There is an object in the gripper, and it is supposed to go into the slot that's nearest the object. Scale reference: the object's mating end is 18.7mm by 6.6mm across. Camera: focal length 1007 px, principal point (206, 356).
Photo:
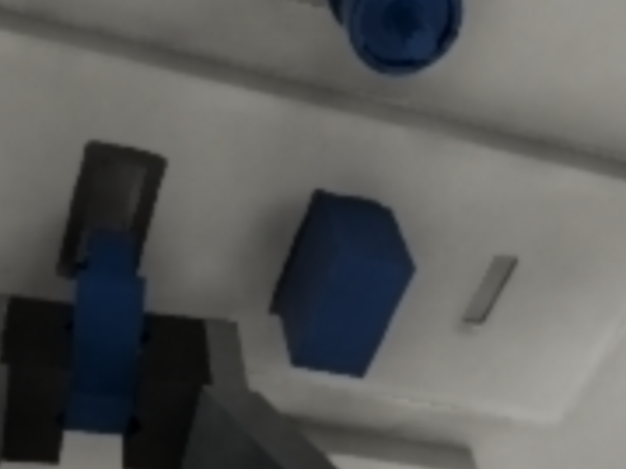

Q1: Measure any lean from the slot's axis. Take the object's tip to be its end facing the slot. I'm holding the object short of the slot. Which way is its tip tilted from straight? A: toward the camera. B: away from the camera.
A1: A

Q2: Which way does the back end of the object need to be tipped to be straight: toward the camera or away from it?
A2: The back end needs to be tipped toward the camera.

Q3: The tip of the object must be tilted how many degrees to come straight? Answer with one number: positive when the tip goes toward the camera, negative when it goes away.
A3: -15°

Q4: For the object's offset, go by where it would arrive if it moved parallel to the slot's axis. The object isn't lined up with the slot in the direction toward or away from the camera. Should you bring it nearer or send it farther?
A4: Nearer

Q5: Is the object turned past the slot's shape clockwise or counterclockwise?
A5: counterclockwise

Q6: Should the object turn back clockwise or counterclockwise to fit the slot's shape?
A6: clockwise

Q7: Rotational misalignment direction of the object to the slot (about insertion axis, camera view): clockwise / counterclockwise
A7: counterclockwise
